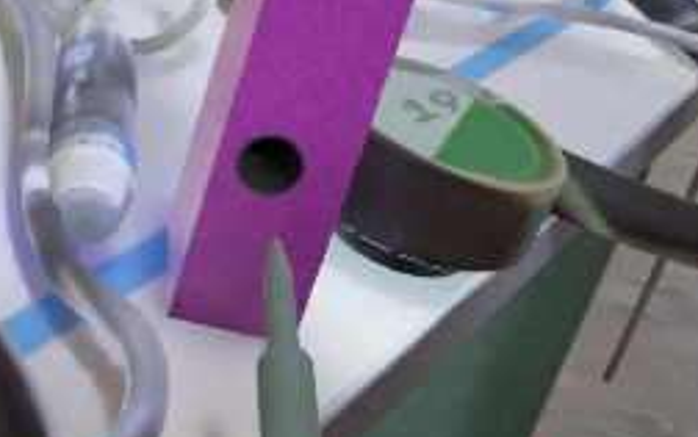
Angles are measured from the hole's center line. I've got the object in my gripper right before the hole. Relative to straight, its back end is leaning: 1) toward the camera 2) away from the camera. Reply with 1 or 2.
2

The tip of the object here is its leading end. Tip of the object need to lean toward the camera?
No
